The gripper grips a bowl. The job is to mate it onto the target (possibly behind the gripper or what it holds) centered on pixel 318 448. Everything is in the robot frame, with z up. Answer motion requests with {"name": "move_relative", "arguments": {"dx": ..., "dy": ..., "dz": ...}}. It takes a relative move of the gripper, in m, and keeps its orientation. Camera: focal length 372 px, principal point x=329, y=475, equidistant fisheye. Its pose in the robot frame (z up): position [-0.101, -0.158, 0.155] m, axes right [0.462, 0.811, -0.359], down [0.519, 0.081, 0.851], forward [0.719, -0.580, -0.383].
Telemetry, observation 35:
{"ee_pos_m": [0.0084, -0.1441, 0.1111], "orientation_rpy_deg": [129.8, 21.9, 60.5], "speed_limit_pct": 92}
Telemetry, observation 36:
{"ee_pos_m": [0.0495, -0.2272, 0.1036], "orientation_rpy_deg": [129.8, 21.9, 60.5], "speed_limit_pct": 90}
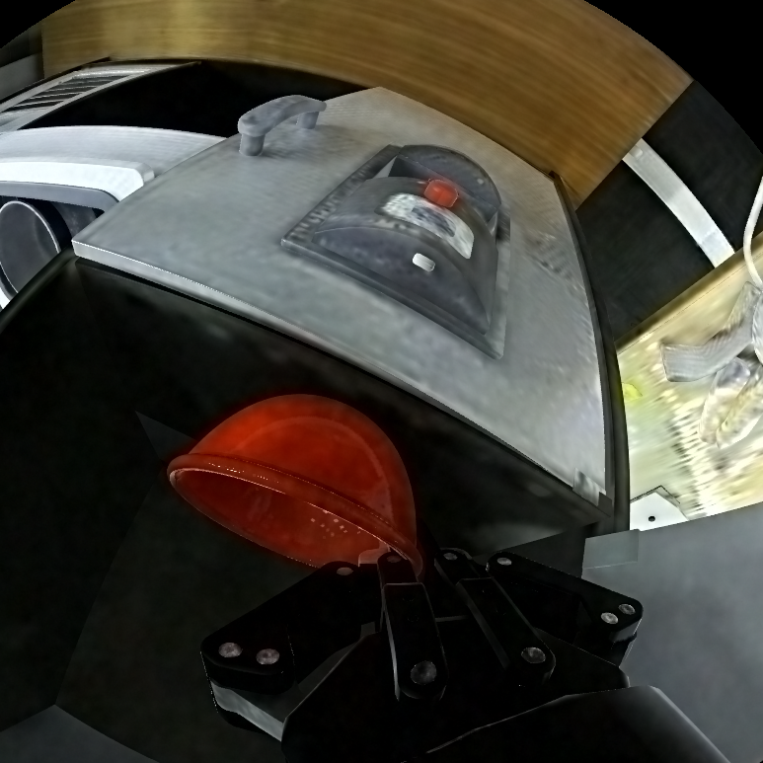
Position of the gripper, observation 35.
[0.0084, -0.1441, 0.1111]
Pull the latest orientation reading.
[129.8, 21.9, 60.5]
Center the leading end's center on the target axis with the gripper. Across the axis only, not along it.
{"name": "move_relative", "arguments": {"dx": 0.0199, "dy": -0.0209, "dz": 0.0000}}
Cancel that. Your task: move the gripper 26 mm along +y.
{"name": "move_relative", "arguments": {"dx": 0.0000, "dy": 0.0260, "dz": 0.0000}}
